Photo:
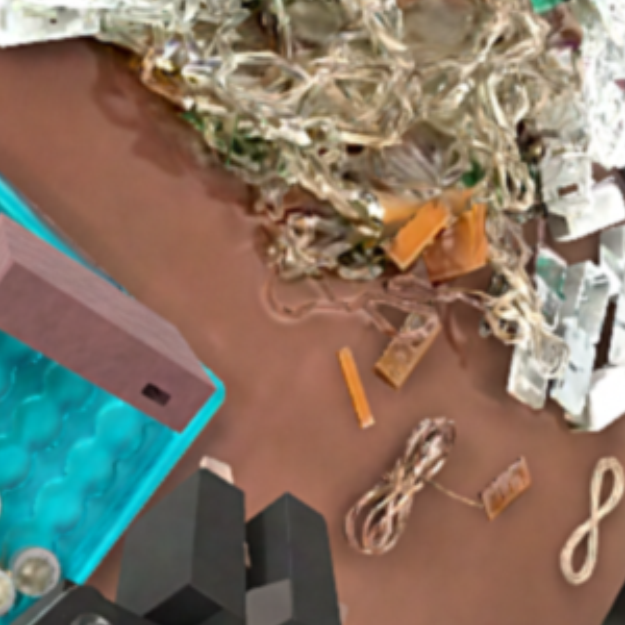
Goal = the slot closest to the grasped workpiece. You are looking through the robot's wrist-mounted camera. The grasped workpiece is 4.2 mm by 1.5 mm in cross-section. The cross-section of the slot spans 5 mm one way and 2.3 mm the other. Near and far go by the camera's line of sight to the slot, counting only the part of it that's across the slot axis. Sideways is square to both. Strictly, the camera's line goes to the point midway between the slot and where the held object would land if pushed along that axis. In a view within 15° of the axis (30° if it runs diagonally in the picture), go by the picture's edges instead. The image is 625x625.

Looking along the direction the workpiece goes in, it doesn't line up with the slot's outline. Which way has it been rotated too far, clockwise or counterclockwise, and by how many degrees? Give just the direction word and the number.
counterclockwise 12

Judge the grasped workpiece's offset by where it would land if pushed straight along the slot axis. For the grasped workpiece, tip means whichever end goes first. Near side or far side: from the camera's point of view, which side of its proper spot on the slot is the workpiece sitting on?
Far side

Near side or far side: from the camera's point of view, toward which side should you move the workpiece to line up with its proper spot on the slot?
Near side

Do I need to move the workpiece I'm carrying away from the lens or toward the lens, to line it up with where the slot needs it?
I need to move it toward the lens.

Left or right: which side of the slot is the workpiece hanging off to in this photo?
right

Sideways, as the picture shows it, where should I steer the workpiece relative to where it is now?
Further left
